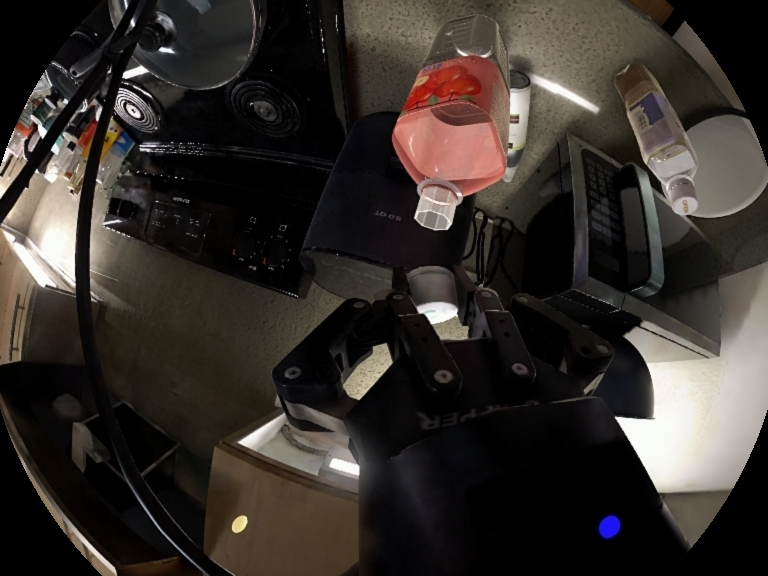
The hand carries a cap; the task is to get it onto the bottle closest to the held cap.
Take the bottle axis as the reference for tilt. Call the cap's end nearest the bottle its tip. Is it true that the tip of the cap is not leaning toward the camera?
Yes
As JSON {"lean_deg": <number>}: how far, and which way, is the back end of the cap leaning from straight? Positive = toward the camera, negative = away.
{"lean_deg": 17}
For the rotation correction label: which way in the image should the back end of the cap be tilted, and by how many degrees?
Left, 19°
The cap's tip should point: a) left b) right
b
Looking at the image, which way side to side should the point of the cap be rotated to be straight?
Right
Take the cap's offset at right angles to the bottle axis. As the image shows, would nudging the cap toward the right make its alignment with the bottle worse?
Yes
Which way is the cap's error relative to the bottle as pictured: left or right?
Right
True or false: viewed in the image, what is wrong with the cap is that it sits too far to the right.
True
